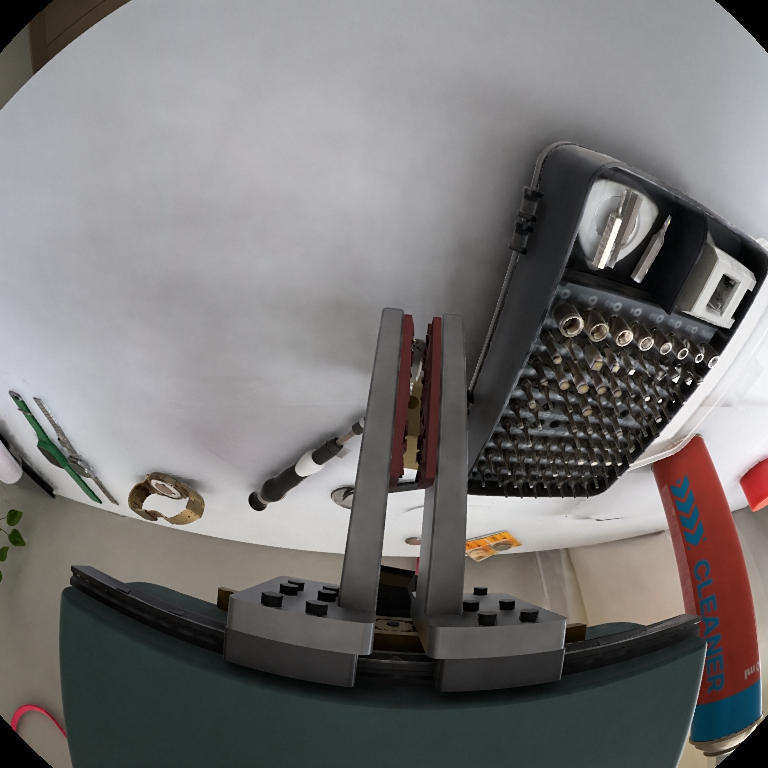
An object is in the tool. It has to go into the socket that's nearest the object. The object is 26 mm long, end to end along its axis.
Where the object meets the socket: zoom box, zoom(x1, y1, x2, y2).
zoom(360, 330, 460, 430)
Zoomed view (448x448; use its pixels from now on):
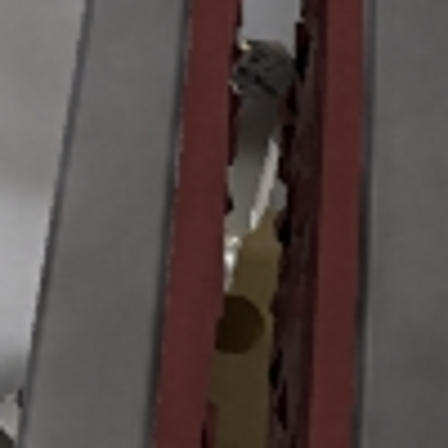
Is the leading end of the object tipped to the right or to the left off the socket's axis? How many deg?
Right, 3°
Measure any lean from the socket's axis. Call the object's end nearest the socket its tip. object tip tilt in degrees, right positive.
3
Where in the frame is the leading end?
[217, 273]
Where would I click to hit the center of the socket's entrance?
[231, 323]
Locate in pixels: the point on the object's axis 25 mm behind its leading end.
[261, 73]
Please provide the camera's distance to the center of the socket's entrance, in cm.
12.3 cm
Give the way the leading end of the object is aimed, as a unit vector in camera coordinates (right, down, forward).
[-0.05, 0.50, 0.87]
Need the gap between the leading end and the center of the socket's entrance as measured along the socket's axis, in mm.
8 mm
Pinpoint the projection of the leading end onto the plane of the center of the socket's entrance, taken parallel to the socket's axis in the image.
[201, 319]
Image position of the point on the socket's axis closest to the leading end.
[249, 277]
